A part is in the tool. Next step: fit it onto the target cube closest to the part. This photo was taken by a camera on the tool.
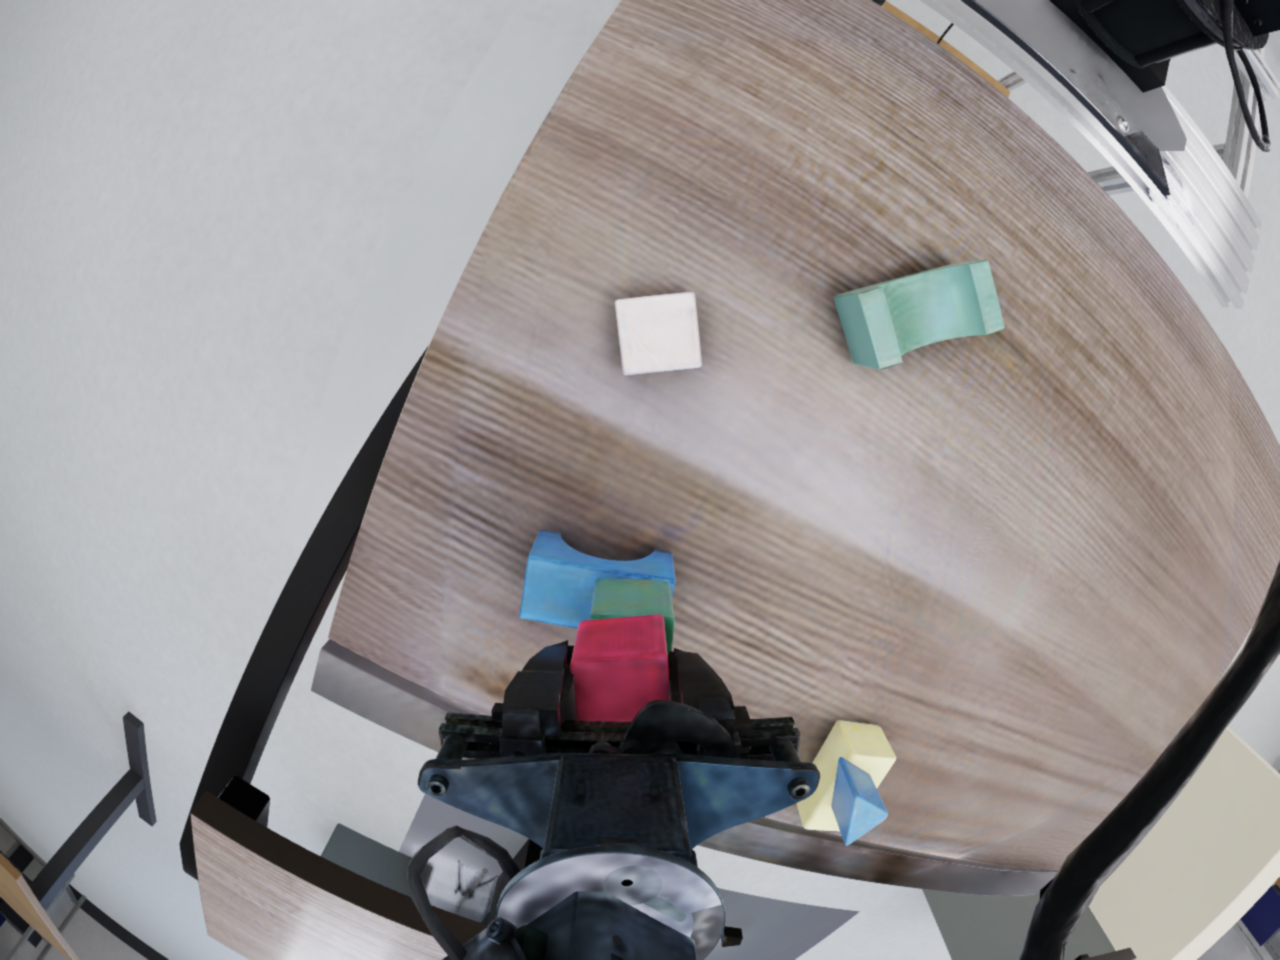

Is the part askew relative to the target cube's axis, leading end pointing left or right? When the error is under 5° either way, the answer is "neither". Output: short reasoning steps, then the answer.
Leading end at (623, 653)
20 mm back along its center line: (623, 684)
If it were straight, that would be at (622, 687)
The difference has a component of 0.7 px right
At about 3.1 px/mm, that's 0.7 / 3.1 = 0.2 mm
Its tail end leans asin(0.2 / 20) = 1° that way, so its leading end points left
Answer: neither

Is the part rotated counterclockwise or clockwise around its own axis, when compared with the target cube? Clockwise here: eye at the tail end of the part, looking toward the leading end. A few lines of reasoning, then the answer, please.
Across its leading end, its midline runs from (582, 656) to (665, 650)
Matched to the target cube, that would run from (581, 652) to (665, 654)
So it's rolled about 6° counterclockwise
Answer: Counterclockwise

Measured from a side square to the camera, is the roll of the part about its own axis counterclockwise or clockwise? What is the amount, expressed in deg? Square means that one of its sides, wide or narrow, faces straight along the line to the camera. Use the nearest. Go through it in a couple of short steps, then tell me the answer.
Across its leading end, its midline runs from (582, 656) to (665, 650)
Square to the camera, that would run from (581, 652) to (665, 654)
So it's rolled about 6° counterclockwise
Answer: Counterclockwise, 6°

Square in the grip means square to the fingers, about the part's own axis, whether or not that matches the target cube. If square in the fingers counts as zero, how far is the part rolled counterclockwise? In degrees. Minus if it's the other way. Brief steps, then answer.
Across its leading end, its midline runs from (582, 656) to (665, 650)
Square in the fingers, that would run from (581, 652) to (665, 654)
So it's rolled about 5° counterclockwise
Answer: 5

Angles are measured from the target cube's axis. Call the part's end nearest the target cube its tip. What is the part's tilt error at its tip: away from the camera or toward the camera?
The tip is off by 4° away from the camera.

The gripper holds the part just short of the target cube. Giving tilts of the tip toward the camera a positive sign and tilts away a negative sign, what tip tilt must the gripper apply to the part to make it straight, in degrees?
+4°

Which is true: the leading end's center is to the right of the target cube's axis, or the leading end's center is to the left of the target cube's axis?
Left

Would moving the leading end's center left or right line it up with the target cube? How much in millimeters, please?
Right, 2.5 mm

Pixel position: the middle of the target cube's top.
(630, 651)

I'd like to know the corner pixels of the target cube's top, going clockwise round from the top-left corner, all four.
(589, 613), (675, 616), (669, 685), (589, 682)

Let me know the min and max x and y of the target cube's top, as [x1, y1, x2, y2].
[589, 613, 675, 685]

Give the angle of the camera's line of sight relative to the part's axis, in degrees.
30°

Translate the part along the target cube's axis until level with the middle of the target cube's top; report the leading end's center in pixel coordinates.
(623, 651)
